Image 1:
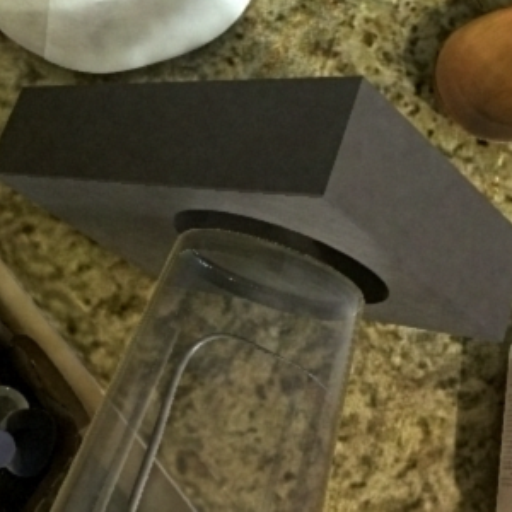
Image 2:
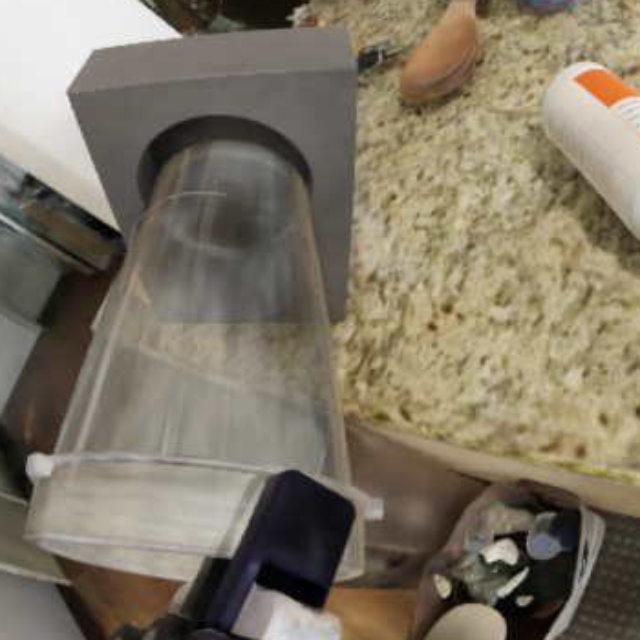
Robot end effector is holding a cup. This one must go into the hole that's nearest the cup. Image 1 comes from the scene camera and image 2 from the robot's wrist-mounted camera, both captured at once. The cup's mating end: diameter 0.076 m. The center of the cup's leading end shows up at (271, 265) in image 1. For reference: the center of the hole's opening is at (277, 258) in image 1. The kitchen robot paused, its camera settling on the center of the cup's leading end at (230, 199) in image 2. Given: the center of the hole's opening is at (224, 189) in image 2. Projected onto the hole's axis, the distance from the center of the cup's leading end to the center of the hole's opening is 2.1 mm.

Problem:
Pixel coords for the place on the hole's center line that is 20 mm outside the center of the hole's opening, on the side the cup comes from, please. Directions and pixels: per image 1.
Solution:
(260, 310)

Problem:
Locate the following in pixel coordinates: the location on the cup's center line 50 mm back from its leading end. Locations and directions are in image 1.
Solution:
(227, 398)

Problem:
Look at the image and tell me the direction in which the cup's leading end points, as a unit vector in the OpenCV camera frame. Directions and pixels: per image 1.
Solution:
[0.34, -0.88, 0.34]

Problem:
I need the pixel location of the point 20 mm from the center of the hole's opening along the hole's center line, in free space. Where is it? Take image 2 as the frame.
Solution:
(219, 220)

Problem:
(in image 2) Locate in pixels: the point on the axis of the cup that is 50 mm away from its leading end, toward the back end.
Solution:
(221, 284)

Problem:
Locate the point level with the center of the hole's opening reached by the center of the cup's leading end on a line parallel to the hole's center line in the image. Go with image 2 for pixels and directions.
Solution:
(230, 196)

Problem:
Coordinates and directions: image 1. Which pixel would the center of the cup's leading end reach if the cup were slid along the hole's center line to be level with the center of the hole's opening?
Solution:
(272, 260)

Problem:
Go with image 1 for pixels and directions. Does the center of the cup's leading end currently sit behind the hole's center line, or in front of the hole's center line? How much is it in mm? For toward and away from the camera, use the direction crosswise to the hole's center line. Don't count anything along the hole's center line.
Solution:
behind, 4.8 mm

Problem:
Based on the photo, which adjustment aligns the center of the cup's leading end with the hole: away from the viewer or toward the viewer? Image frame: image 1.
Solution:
toward

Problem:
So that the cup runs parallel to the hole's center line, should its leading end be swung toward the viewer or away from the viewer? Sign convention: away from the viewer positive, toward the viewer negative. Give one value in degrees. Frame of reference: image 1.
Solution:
0

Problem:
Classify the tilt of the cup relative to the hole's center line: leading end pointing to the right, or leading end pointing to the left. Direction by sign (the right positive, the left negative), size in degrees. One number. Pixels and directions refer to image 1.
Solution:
-1

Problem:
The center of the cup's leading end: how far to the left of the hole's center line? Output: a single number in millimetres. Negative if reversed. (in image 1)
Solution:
1.6

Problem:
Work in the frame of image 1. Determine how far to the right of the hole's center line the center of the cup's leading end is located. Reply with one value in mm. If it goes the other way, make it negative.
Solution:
-1.6

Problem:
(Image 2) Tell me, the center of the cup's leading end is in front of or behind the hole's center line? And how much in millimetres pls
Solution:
behind, 3.6 mm

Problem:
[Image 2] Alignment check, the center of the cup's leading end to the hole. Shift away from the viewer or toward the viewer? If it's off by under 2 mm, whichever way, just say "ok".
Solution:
toward

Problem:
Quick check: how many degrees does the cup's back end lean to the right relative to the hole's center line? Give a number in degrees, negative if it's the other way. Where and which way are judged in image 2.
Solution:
1
